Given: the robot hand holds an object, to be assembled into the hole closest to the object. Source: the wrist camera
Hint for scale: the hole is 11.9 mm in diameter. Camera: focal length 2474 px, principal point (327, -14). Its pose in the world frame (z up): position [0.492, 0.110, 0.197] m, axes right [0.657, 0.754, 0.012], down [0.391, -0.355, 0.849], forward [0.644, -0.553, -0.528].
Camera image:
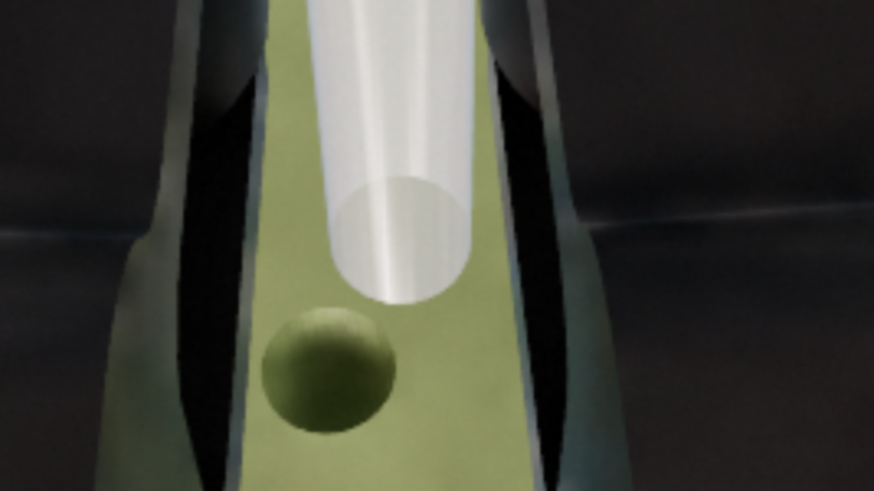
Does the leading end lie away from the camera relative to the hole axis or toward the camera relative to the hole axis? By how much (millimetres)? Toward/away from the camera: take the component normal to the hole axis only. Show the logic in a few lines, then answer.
Leading end at (400, 238), hole at (328, 369)
Gap along the axis ≈ 26.7 mm
Pushed straight in, it lands at (423, 372)
Its miss has a component of 22.3 px toward the camera
Scale that way ≈ 10.59 px/mm
Offset = 22.3 / 10.59 = 2.1 mm
Final answer: toward, 2.1 mm

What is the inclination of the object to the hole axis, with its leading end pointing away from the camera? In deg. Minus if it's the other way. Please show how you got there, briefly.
If it were straight, the object would be seen about 26° from end-on
It's seen about 26° from end-on
Its back end leans 26 - 26 = 0°
Final answer: 0

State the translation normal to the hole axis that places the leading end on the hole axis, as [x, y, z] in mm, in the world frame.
[-4.8, -6.8, -0.7]

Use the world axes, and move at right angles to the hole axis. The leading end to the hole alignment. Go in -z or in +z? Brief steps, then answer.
Move right ≈ -8.1 mm, along [0.57, 0.80, -0.17]
Move away from the camera ≈ 2.1 mm, along [-0.10, -0.14, -0.99]
z: -8.1 × -0.17 + 2.1 × -0.99 = -0.7 mm
Final answer: -z

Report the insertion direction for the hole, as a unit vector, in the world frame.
[0.82, -0.58, 0.00]

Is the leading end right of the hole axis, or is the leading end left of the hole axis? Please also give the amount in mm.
right, 8.1 mm

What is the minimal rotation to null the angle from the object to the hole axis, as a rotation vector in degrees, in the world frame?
[0, 0, 3]

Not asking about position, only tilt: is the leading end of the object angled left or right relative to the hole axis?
left

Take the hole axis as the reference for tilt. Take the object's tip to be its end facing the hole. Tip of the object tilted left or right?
Left
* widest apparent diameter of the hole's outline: 136 px
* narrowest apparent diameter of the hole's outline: 125 px
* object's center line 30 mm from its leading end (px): (392, 47)
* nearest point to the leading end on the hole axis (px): (294, 236)
